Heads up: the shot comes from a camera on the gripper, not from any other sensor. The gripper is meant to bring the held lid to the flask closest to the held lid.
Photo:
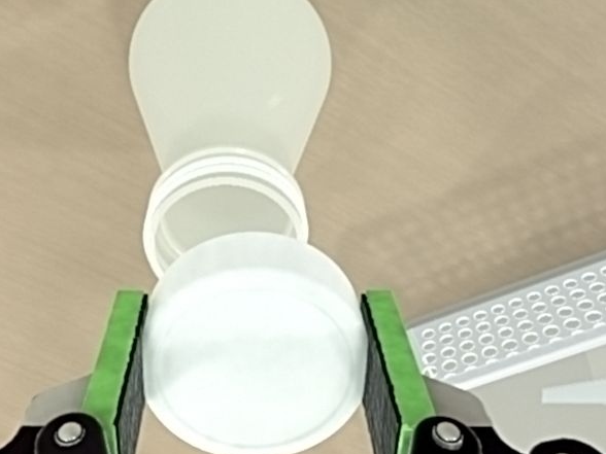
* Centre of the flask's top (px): (227, 247)
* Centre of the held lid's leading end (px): (253, 323)
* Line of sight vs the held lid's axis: 36°
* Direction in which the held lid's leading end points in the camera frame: [-0.01, -0.36, 0.93]
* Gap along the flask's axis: 23.3 mm
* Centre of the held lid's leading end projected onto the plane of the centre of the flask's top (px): (251, 268)
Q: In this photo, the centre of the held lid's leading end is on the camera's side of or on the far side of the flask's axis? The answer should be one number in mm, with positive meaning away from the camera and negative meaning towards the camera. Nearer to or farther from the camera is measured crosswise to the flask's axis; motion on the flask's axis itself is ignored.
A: 7.3
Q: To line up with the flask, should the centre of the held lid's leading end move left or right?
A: Left
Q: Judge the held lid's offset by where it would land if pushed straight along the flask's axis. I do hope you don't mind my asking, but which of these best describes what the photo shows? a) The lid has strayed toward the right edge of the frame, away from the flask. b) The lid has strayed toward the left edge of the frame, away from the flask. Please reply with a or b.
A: a
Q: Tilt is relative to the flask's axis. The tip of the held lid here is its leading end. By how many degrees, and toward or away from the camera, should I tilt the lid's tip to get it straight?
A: 5 degrees, toward the camera.
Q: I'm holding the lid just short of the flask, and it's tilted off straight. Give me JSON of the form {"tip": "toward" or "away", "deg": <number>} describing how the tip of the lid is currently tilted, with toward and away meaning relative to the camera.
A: {"tip": "away", "deg": 5}
